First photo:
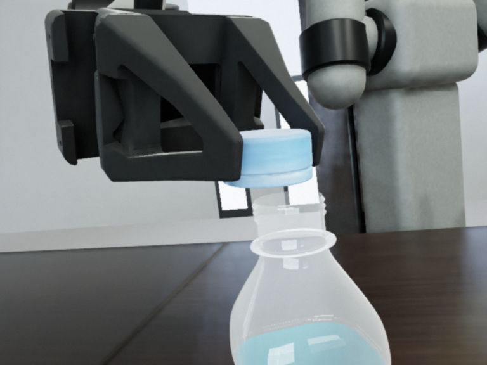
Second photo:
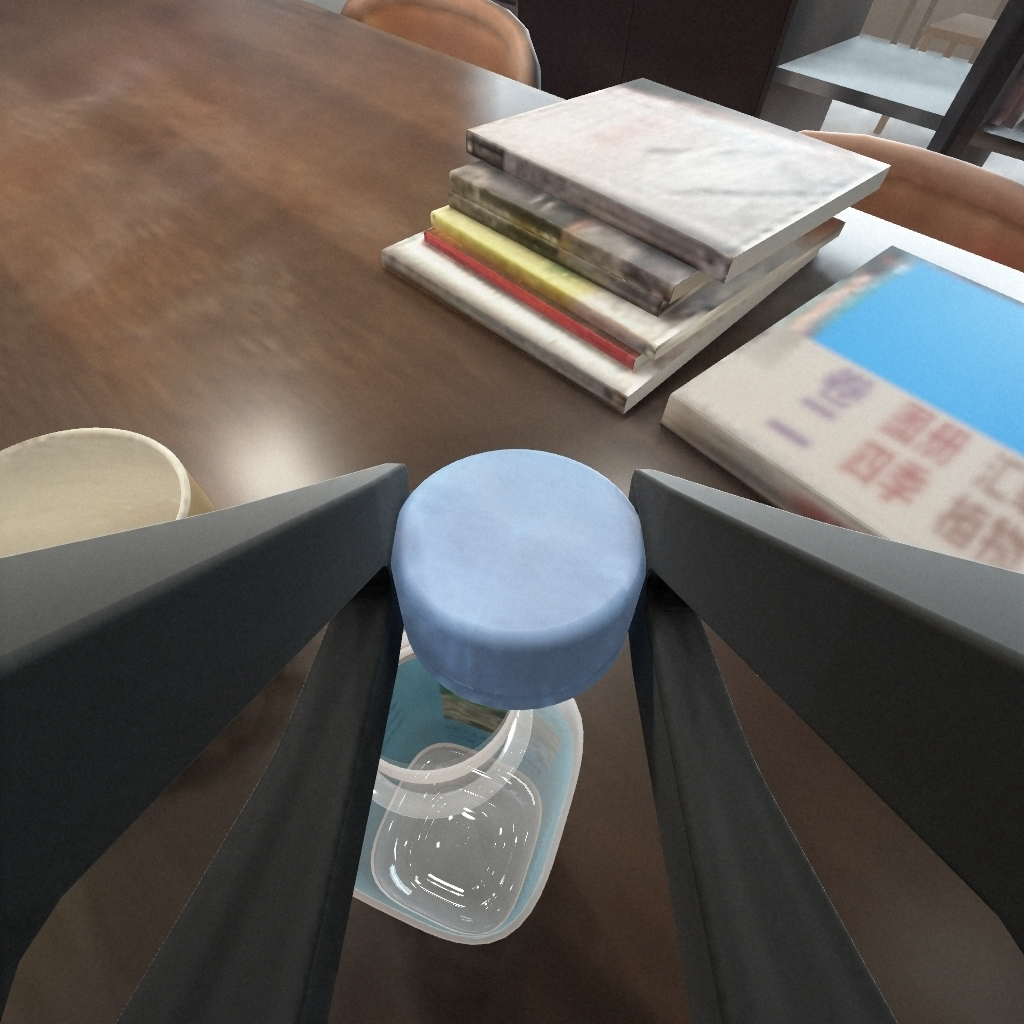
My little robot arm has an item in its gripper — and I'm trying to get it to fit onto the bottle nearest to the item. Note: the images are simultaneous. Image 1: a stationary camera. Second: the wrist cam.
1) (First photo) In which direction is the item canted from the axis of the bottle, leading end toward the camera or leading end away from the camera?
Away
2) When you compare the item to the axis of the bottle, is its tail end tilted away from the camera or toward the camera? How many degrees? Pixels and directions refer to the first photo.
Toward, 3°
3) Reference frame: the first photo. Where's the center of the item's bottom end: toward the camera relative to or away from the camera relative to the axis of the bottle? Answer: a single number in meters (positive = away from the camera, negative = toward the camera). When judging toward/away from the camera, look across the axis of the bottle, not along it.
-0.0120
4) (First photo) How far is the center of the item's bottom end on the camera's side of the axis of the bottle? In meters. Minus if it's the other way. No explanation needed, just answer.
0.0120
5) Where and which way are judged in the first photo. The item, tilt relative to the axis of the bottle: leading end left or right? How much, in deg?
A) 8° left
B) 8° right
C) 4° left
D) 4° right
C
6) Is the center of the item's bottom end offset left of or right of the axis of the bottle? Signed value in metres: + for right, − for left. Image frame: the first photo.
-0.0063
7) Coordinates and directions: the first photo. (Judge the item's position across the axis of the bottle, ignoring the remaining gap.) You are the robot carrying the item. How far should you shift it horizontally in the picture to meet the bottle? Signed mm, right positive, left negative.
+6.3 mm
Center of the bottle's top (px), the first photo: (287, 199)
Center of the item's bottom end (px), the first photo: (267, 178)
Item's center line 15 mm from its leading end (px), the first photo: (265, 134)
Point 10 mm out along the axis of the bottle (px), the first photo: (284, 172)
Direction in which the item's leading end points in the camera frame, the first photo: [0.07, 0.98, 0.20]
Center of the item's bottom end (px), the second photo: (516, 603)
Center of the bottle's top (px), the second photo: (429, 673)
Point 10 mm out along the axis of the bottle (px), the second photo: (424, 644)
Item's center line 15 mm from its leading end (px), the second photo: (519, 533)
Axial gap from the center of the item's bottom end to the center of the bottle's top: 0.0103 m
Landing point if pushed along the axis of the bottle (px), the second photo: (512, 635)
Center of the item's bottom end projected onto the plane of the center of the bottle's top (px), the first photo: (271, 208)
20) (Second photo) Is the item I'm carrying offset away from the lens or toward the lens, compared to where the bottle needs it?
It's offset away from the lens.
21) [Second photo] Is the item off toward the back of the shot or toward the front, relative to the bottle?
Toward the back
